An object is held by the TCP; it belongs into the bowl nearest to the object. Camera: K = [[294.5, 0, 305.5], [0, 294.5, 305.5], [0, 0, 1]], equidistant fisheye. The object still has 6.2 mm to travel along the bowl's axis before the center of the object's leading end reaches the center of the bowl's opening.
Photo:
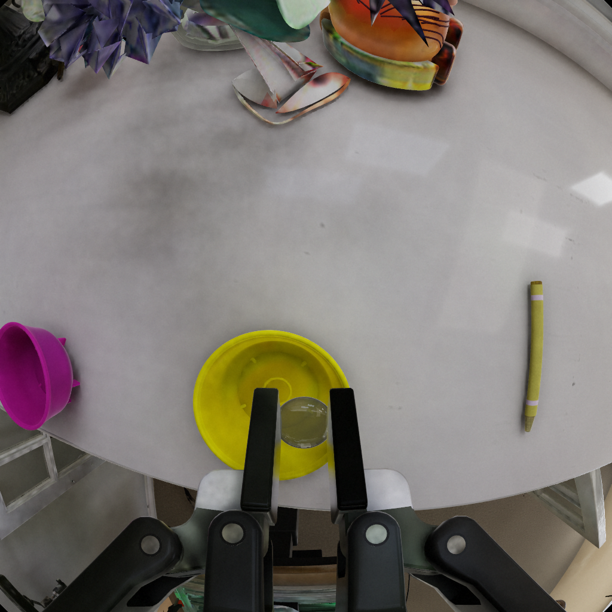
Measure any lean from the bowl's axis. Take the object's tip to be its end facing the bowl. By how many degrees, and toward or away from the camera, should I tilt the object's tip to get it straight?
10 degrees, away from the camera.
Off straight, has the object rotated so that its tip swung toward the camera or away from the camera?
Toward the camera
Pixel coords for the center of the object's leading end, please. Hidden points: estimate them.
[303, 418]
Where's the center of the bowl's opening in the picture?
[270, 412]
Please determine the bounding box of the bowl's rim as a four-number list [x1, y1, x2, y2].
[197, 335, 347, 477]
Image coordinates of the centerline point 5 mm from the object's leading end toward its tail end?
[304, 426]
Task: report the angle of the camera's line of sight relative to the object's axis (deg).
30 degrees
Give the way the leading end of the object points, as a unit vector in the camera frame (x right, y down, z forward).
[-0.02, -0.14, 0.99]
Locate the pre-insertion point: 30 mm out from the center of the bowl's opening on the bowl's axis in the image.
[259, 447]
